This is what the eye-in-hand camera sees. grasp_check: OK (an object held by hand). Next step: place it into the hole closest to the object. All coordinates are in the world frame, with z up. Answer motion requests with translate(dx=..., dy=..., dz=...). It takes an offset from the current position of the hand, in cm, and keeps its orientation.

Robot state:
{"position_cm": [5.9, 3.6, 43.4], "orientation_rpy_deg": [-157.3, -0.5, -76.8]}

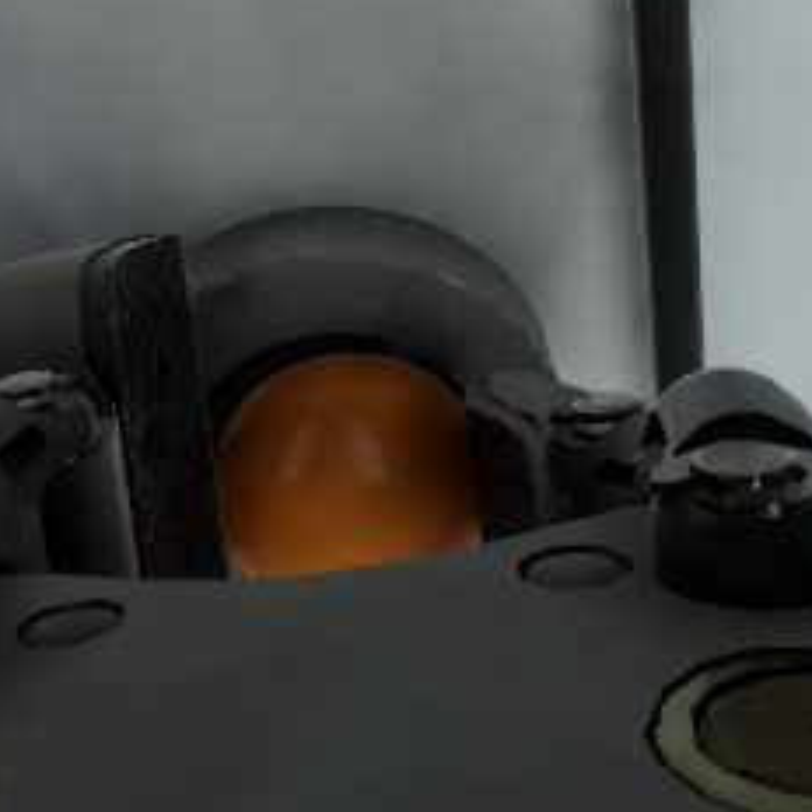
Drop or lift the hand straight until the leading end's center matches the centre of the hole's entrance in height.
translate(dx=0.0, dy=0.0, dz=-0.3)
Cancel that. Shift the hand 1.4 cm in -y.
translate(dx=0.0, dy=-1.4, dz=0.0)
